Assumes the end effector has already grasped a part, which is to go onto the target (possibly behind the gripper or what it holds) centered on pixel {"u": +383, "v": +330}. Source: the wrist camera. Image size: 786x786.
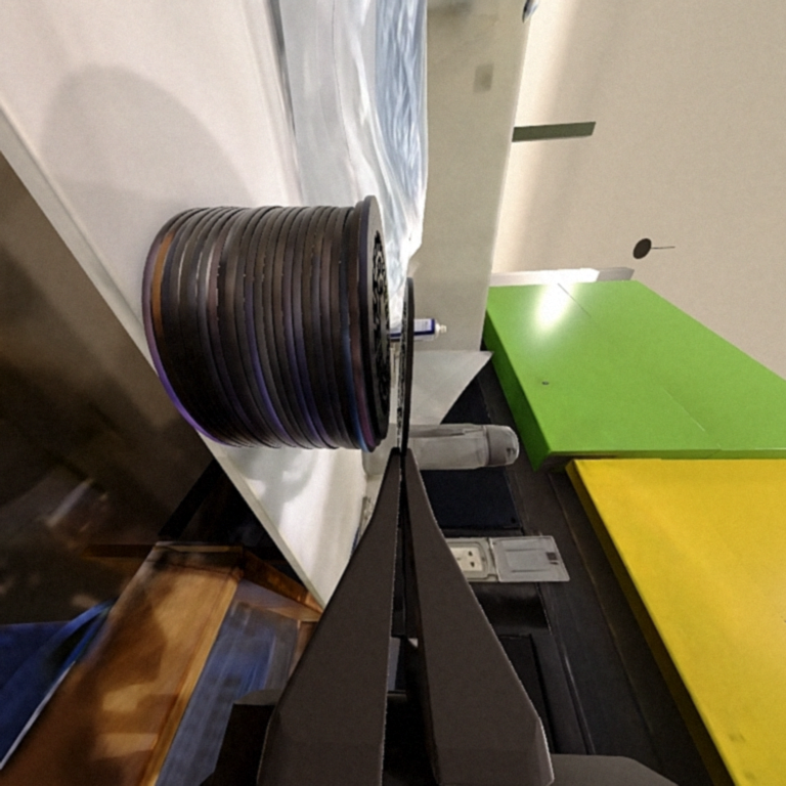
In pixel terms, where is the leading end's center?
(400, 378)
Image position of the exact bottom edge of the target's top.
(387, 434)
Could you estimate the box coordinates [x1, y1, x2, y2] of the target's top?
[367, 195, 390, 439]
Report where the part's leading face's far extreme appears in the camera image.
(398, 372)
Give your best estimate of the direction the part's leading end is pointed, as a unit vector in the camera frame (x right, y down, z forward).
[-1.00, -0.05, -0.01]
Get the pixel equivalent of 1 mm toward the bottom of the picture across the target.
2.2
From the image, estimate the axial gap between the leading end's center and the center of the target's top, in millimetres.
6.9 mm
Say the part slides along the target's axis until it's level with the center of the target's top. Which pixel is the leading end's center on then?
(388, 378)
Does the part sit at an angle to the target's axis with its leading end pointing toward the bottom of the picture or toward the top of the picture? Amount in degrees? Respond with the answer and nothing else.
up, 4°
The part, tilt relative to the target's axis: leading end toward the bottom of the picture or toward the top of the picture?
up
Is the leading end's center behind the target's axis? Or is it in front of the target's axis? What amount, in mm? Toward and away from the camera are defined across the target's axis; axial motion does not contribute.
Unclear from this view: probably between 7.0 mm behind and 22.0 mm behind. A closer look or another angle would help.
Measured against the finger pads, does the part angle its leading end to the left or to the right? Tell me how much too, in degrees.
Hard to tell from this view: probably between 115° left and 62° left. I'd look again from closer, or from another side.
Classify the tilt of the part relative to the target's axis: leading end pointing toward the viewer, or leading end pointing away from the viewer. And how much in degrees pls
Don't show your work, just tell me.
toward, 3°
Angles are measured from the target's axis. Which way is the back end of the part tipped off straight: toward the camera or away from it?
The back end is tipped away from the camera.
